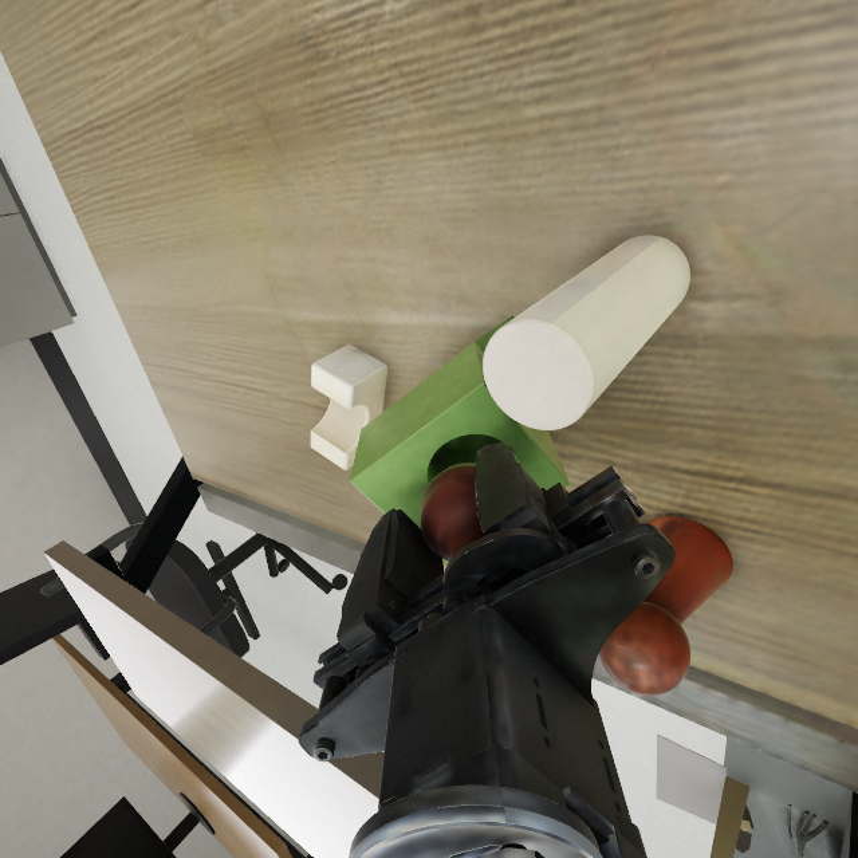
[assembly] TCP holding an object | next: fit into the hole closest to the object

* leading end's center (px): (467, 494)
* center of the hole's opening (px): (473, 475)
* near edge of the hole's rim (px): (468, 434)
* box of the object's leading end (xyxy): [431, 461, 504, 524]
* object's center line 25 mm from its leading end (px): (468, 534)
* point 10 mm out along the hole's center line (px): (475, 491)
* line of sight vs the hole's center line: 33°
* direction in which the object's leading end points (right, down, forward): [0.06, -0.40, 0.91]
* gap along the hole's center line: 1.9 mm
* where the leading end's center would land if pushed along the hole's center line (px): (467, 490)
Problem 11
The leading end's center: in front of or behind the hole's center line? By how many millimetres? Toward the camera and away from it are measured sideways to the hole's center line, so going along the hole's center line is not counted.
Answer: behind, 6.4 mm
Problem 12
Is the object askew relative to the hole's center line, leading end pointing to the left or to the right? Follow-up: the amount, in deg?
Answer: right, 3°
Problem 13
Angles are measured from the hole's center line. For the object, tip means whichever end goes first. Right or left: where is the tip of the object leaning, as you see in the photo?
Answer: right
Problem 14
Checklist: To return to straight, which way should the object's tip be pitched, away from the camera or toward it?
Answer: The tip should be pitched 5° toward the camera.
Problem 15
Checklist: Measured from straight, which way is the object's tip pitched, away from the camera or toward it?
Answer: The tip is pitched 5° away from the camera.
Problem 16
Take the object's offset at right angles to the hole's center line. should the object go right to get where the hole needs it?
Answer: yes
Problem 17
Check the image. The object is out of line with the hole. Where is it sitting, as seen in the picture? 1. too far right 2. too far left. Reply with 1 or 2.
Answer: 2
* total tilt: 6°
